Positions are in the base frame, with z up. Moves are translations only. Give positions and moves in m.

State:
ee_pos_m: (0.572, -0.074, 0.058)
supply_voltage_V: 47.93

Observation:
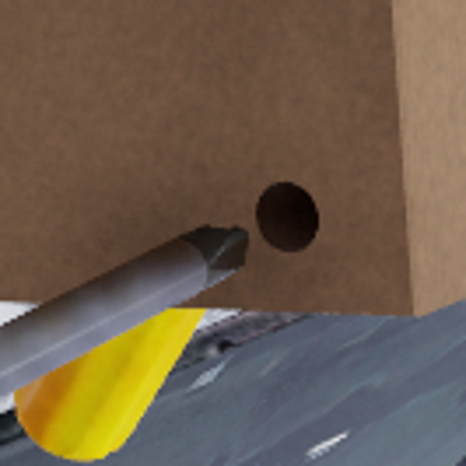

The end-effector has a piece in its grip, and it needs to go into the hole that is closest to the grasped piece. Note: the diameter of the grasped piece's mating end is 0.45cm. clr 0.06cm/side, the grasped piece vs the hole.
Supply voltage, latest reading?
47.93 V
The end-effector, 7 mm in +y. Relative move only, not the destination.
(0.000, 0.007, 0.000)
